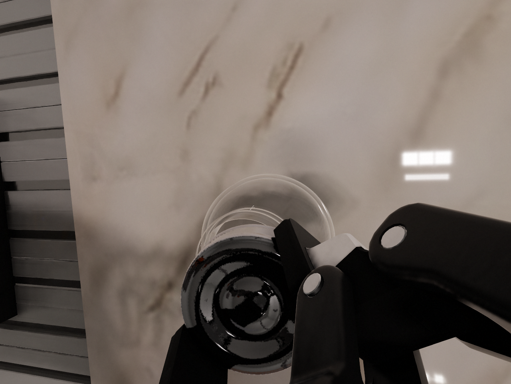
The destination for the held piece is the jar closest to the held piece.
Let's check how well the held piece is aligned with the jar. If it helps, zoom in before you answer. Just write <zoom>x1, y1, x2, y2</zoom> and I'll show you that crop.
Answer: <zoom>80, 94, 370, 384</zoom>
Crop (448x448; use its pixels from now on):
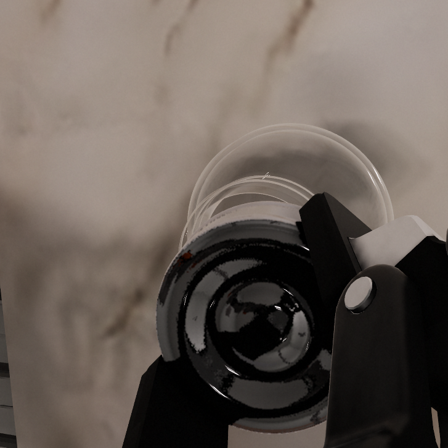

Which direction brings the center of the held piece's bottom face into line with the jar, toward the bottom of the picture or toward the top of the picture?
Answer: Up

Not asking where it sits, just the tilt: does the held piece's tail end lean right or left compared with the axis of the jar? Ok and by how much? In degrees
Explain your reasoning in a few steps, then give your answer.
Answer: Leading end at (271, 303)
10 mm back along its center line: (265, 322)
If it were straight, that would be at (260, 321)
The difference has a component of 4.7 px right
At about 4.21 px/mm, that's 4.7 / 4.21 = 1.1 mm
Its tail end leans asin(1.1 / 10) = 6° that way, so its leading end points left
Answer: Right, 6°

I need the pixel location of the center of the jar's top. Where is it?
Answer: (253, 268)

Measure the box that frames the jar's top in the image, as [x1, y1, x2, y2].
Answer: [176, 184, 337, 349]

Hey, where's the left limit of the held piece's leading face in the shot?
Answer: (170, 297)

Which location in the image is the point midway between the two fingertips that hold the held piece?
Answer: (261, 298)

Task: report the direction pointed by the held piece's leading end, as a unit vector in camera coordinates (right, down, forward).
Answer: [0.14, -0.11, 0.98]

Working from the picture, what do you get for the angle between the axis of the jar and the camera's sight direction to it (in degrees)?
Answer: 26°

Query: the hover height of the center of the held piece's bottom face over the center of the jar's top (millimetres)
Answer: 13.9 mm

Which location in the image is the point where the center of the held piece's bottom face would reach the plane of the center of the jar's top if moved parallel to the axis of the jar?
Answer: (283, 283)
